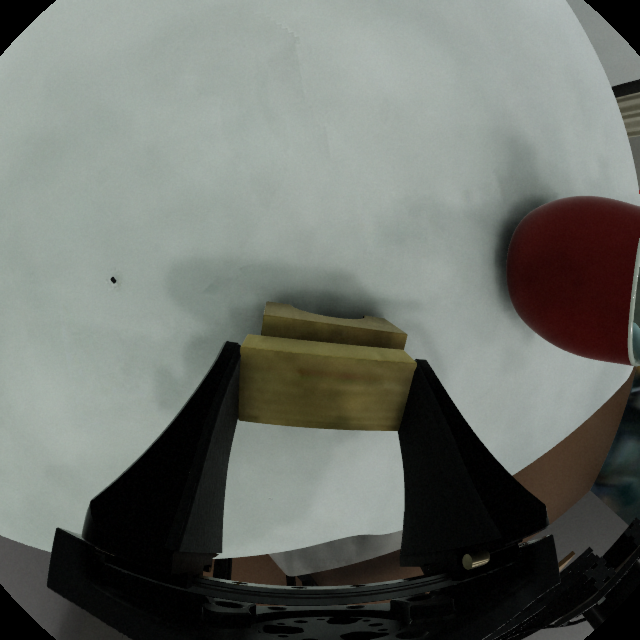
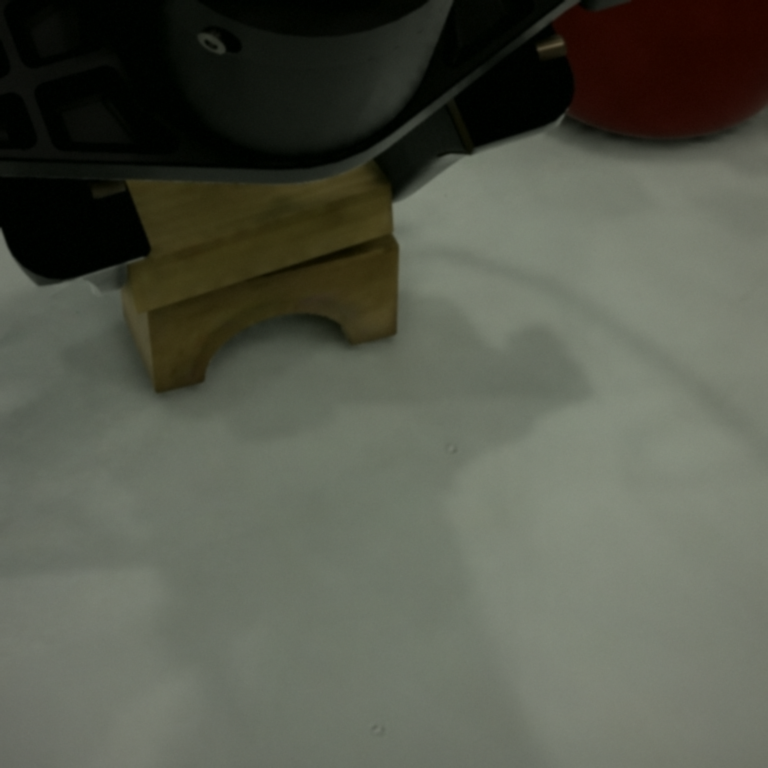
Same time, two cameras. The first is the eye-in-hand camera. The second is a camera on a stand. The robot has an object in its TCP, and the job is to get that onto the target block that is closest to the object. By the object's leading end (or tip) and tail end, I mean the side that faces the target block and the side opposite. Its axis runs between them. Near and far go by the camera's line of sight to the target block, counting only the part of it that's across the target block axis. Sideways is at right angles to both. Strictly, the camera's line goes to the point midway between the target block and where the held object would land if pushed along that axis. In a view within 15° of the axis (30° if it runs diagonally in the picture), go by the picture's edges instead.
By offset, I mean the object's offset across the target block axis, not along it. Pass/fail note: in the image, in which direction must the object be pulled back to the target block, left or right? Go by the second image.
Right
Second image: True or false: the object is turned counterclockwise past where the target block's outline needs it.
True
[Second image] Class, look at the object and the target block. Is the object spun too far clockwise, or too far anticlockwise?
anticlockwise
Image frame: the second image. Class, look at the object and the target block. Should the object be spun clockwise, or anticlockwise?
clockwise
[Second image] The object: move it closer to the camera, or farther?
Farther
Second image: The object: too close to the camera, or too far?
Too close
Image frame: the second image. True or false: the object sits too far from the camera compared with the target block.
False
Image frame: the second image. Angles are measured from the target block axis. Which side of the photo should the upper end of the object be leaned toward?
The right.
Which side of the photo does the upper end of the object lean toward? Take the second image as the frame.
The left.
